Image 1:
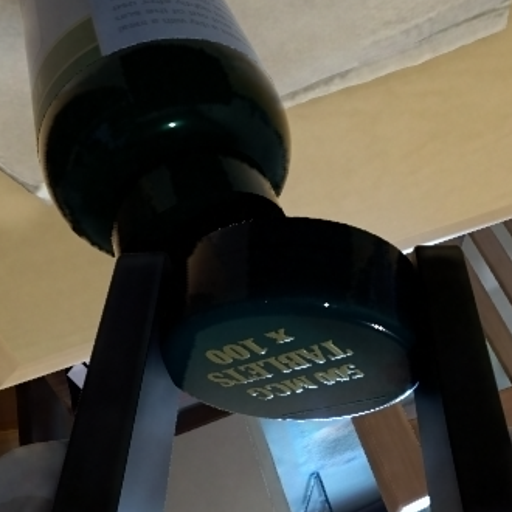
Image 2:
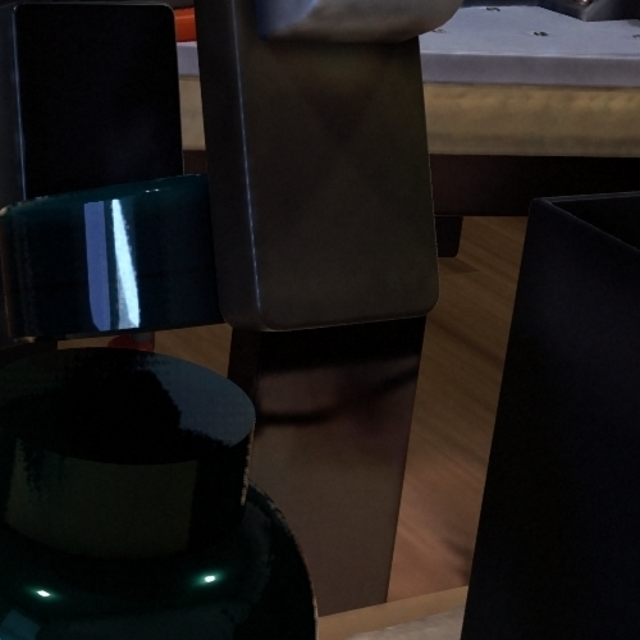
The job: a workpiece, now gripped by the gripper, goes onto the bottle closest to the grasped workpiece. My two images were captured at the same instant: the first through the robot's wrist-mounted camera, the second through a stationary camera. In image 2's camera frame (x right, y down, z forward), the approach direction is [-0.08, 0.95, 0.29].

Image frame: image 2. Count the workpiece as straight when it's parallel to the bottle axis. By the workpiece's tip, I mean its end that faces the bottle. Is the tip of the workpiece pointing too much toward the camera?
Yes

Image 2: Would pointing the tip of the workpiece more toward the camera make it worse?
Yes

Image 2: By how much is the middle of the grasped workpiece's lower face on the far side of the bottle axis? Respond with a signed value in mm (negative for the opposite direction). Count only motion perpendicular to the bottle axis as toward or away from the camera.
-8.2

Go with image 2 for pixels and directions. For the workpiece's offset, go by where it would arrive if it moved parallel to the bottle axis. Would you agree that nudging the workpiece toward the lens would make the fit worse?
Yes

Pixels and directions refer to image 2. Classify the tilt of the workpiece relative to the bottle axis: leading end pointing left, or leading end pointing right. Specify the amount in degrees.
Right, 12 degrees

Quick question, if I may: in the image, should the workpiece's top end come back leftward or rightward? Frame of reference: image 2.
It should come back 12° rightward.
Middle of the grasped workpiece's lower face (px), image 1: [295, 290]
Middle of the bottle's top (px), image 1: [208, 252]
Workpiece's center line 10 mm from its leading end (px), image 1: [293, 348]
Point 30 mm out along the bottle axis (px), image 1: [264, 414]
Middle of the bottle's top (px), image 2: [119, 401]
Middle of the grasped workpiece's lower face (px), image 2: [199, 318]
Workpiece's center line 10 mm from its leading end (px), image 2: [187, 223]
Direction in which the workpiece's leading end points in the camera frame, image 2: [0.12, 0.99, -0.06]
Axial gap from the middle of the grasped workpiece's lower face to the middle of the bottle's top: 14.1 mm
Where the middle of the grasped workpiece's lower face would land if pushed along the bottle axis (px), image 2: [187, 441]
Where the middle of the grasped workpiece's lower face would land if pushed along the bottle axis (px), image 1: [266, 226]

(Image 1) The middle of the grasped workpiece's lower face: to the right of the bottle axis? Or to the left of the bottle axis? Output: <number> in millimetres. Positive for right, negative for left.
11.3
